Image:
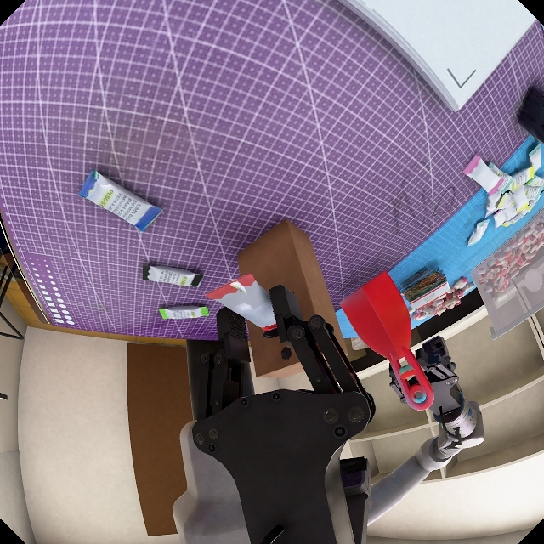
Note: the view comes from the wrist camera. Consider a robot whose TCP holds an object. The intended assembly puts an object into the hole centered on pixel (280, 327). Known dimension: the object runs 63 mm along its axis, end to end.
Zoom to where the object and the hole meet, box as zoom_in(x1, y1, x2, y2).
zoom_in(140, 180, 350, 390)
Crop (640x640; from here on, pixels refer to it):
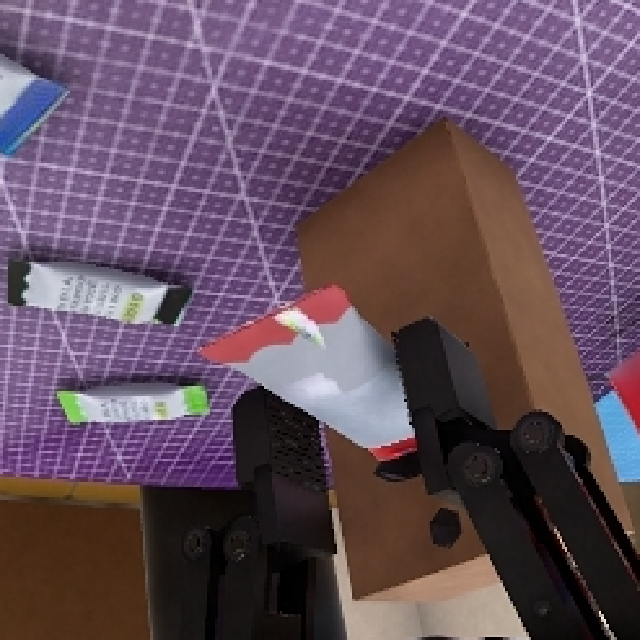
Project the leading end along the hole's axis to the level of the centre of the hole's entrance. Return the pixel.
(455, 447)
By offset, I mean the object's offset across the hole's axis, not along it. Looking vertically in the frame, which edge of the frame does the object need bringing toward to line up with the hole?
The bottom edge
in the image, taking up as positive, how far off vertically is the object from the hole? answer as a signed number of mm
+2.2 mm
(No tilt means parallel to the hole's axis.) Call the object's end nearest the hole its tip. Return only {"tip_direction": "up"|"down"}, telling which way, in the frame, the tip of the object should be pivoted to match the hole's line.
{"tip_direction": "up"}
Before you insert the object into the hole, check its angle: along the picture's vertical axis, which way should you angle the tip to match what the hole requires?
Up
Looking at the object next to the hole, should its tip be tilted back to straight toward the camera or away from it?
Its tip should be tilted back toward the camera.
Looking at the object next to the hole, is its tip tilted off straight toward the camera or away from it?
Its tip is tilted off away from the camera.
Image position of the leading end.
(434, 441)
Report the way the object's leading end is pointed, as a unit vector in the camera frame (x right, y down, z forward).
[0.47, 0.47, 0.75]
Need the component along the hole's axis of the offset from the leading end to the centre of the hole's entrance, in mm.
7.5 mm
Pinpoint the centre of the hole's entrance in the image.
(428, 450)
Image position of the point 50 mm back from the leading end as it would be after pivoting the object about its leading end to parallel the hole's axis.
(259, 392)
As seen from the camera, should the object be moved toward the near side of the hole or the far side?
far
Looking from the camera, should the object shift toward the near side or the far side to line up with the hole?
Far side
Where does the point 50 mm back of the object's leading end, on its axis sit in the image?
(305, 350)
